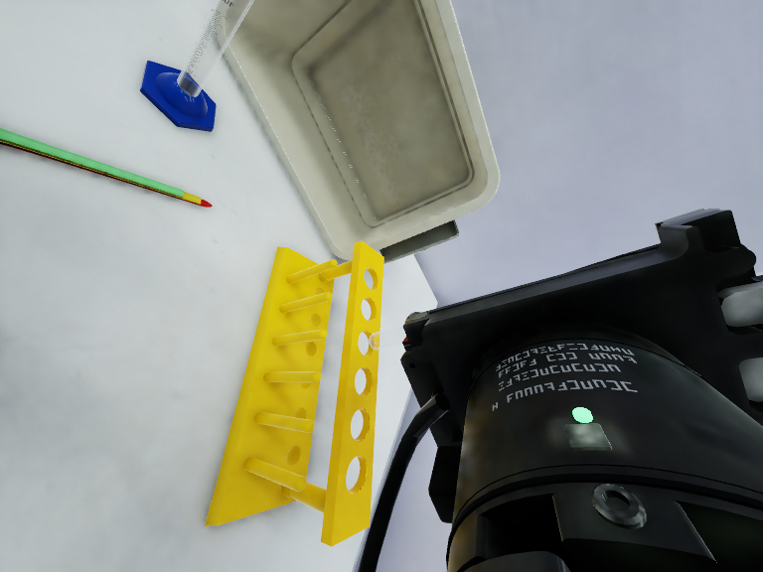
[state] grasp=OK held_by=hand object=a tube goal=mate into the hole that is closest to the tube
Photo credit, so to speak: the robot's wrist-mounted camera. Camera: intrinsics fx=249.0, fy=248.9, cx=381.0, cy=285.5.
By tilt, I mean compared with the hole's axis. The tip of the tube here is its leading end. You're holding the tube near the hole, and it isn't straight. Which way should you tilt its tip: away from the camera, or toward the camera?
away

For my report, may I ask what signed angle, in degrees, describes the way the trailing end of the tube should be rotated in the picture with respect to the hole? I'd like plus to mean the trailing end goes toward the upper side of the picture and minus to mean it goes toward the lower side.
-6°

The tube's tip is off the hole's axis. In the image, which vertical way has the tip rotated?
Down
